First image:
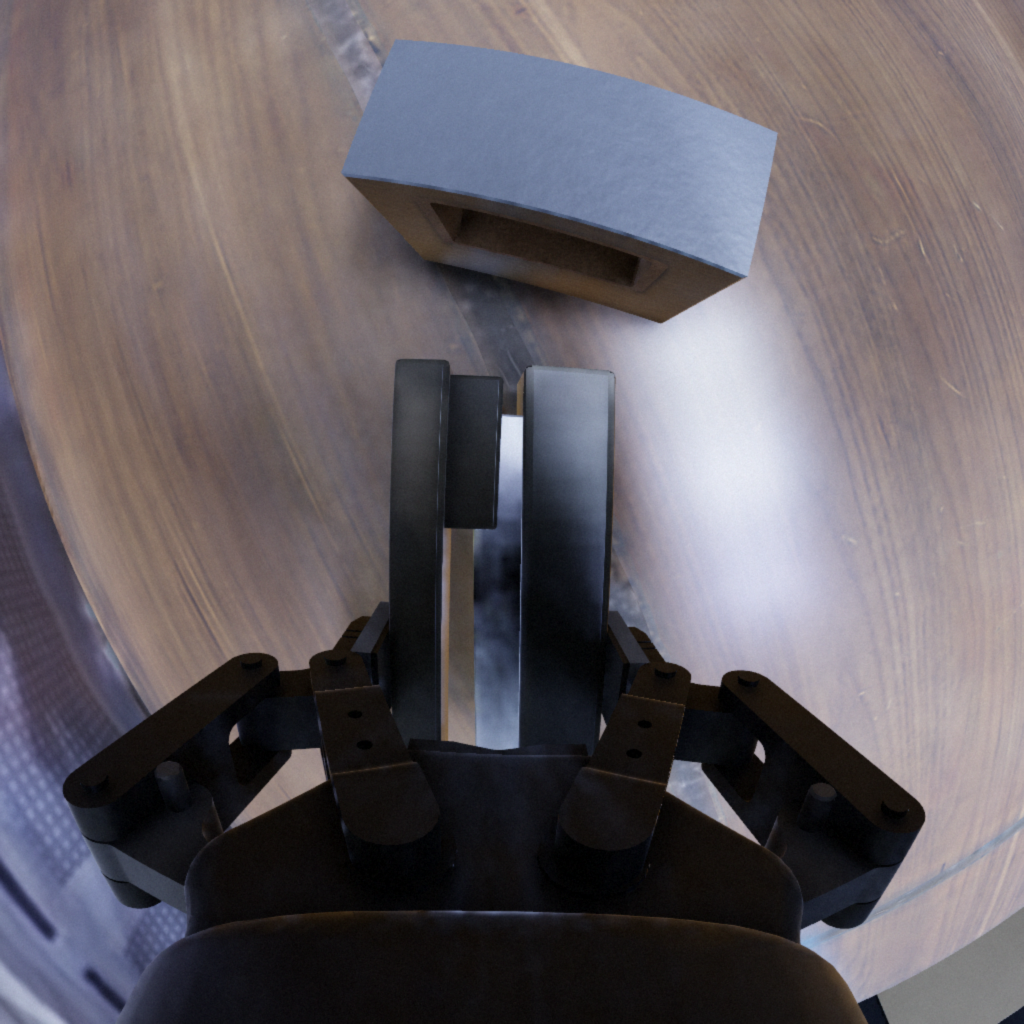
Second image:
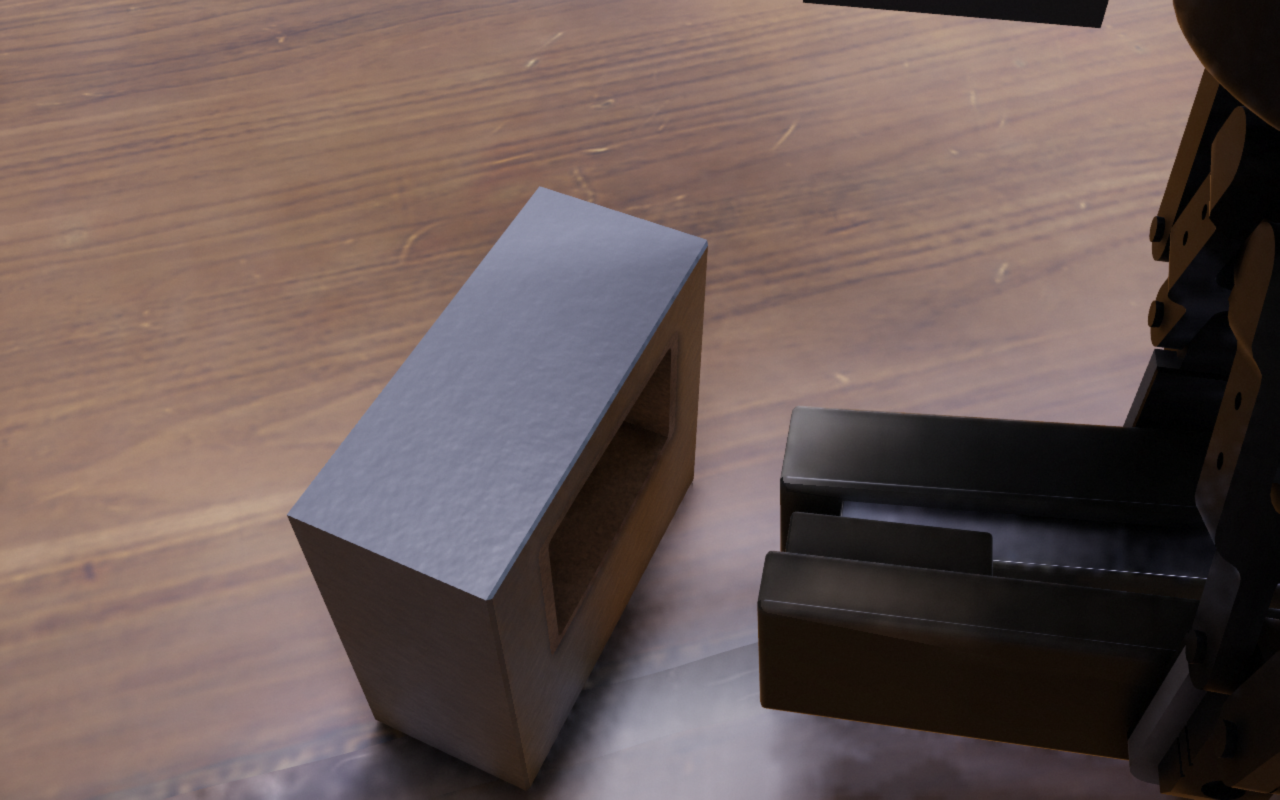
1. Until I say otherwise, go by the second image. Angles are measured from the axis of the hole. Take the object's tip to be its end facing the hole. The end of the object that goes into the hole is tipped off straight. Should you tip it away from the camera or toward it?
away
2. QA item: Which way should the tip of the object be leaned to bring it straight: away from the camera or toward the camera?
The tip should be leaned 2° away from the camera.
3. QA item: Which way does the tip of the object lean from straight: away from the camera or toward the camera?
The tip leans 2° toward the camera.
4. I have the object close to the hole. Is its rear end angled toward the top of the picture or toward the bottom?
Top
